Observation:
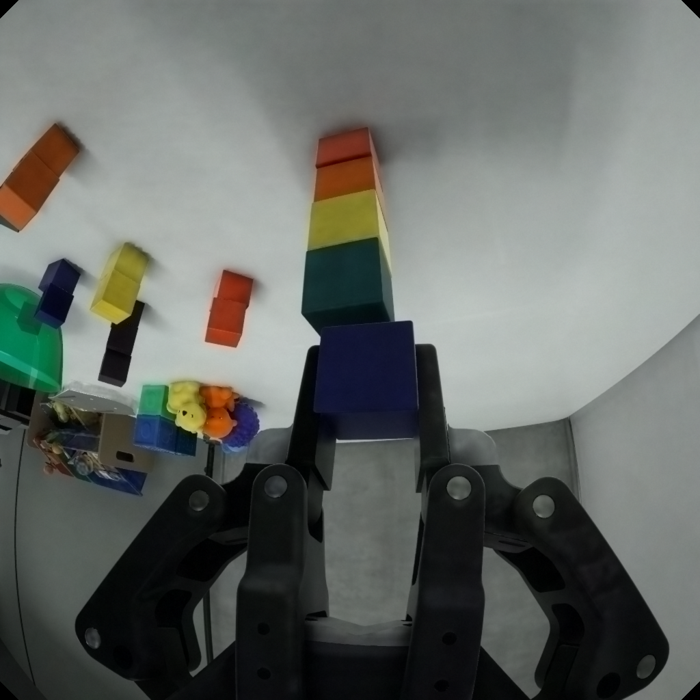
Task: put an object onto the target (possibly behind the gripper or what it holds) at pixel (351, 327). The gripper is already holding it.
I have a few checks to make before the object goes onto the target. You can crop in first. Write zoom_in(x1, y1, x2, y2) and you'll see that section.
zoom_in(260, 230, 510, 480)
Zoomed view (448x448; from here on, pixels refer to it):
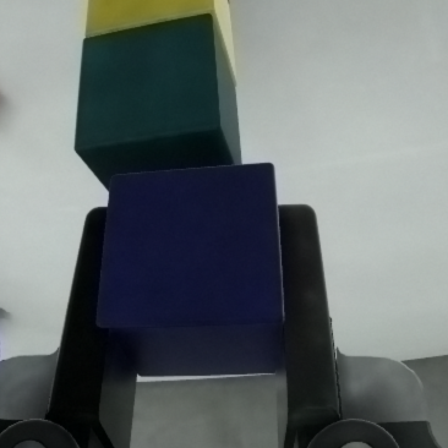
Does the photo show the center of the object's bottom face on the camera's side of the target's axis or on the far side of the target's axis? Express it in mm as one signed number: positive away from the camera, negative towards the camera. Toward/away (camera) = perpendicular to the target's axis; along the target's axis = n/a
-3
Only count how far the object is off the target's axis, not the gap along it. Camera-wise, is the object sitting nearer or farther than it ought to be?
nearer
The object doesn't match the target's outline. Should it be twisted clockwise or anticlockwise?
anticlockwise
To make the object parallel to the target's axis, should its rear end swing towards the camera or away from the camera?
Away
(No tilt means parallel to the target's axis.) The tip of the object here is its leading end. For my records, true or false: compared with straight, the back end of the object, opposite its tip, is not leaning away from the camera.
True
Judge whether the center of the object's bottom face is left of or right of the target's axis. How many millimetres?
Right, 6 mm
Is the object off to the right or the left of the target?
It's off to the right.
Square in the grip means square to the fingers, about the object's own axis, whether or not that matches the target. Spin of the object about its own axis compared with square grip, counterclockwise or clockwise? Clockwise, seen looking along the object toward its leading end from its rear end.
Counterclockwise
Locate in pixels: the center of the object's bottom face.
(202, 209)
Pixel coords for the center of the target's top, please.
(164, 174)
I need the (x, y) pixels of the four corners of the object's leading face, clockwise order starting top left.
(109, 172), (274, 159), (280, 240), (145, 248)
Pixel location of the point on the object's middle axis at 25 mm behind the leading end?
(200, 350)
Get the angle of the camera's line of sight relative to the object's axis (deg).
58°
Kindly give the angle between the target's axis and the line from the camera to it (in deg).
62°
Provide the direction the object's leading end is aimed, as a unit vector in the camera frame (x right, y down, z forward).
[0.04, -0.85, 0.52]
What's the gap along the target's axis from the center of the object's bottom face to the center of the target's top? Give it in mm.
9 mm
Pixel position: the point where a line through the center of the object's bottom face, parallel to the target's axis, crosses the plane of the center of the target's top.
(200, 165)
